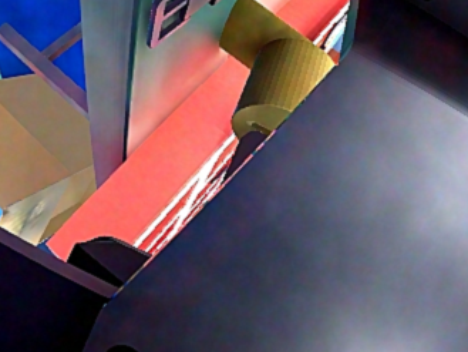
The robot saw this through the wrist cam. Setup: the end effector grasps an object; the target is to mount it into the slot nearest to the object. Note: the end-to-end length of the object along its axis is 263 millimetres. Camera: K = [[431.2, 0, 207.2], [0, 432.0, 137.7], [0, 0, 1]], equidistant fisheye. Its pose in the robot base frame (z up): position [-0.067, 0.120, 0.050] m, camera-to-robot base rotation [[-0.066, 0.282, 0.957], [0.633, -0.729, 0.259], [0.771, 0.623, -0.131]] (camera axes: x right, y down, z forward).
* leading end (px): (268, 137)
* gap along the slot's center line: 3 mm
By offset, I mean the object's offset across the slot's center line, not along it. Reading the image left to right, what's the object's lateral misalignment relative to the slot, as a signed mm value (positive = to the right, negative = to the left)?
-2 mm
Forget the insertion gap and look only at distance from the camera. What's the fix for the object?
Move it away from the camera.
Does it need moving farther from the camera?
Yes.
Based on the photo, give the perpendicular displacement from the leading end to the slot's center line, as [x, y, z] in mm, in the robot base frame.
[2.1, 0.3, 2.5]
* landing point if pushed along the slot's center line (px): (270, 130)
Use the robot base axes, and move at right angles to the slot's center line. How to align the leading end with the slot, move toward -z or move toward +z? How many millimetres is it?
+z, 3 mm
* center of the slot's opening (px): (274, 135)
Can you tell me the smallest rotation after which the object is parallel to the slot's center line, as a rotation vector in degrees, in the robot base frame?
[0, 0, 1]
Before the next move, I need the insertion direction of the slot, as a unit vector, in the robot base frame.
[0.24, 0.93, -0.29]
